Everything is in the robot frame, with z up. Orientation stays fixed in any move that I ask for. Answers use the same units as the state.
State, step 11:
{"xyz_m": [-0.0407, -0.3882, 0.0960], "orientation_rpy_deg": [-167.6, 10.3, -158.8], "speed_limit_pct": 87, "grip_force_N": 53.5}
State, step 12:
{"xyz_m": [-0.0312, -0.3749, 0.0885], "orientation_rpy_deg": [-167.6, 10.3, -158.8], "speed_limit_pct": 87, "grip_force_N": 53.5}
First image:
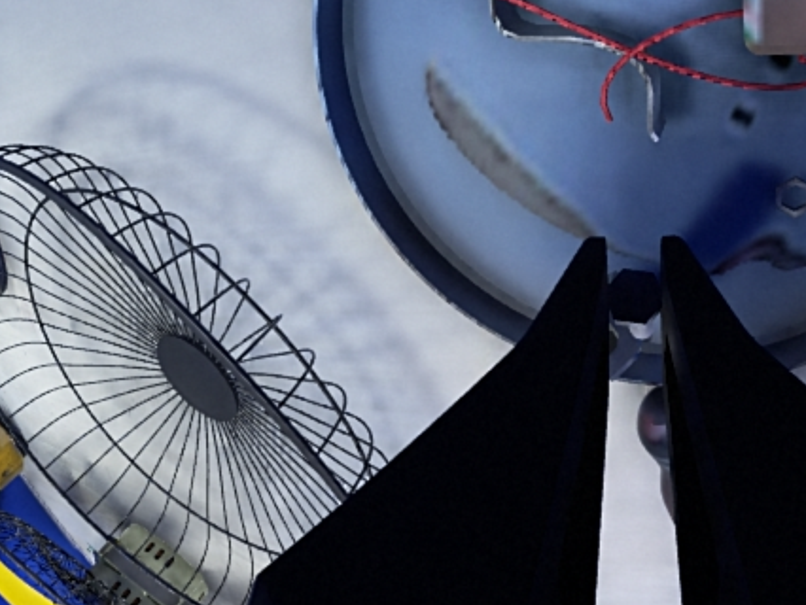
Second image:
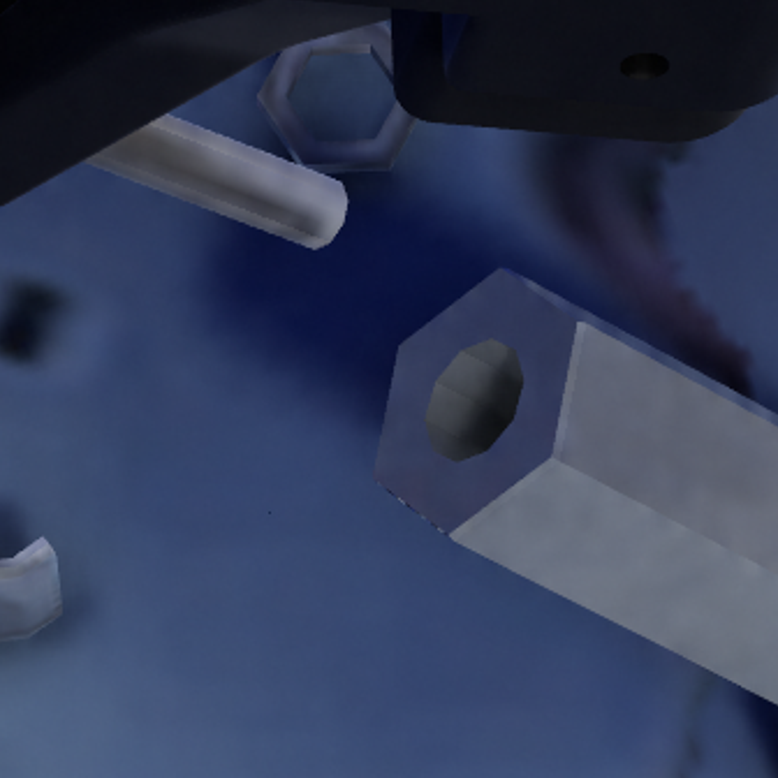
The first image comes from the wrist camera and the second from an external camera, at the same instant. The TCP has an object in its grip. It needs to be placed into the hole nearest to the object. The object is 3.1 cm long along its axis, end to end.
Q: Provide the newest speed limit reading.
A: 87%
